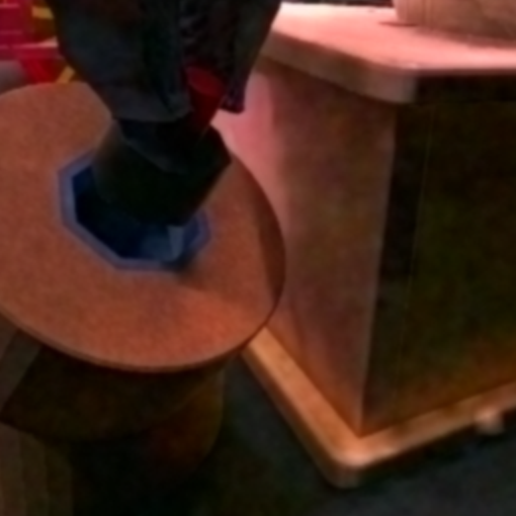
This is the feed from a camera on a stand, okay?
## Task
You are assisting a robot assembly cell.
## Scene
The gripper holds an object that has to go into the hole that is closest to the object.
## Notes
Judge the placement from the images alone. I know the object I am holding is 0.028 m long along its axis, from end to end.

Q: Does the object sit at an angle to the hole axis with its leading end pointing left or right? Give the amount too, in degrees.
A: Right, 3°
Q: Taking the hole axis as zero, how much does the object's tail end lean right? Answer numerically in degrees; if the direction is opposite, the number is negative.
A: -3
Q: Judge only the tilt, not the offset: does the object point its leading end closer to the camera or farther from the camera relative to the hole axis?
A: Closer
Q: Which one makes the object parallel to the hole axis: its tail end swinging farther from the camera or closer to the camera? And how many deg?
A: Closer, 6°
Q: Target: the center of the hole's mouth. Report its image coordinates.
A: (138, 206)
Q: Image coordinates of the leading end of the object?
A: (148, 185)
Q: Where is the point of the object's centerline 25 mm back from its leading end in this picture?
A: (198, 95)
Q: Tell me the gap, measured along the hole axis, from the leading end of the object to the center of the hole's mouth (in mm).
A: 7.3 mm
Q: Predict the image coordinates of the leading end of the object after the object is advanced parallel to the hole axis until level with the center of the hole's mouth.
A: (135, 205)
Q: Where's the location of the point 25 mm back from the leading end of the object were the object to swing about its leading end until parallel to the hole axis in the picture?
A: (200, 105)
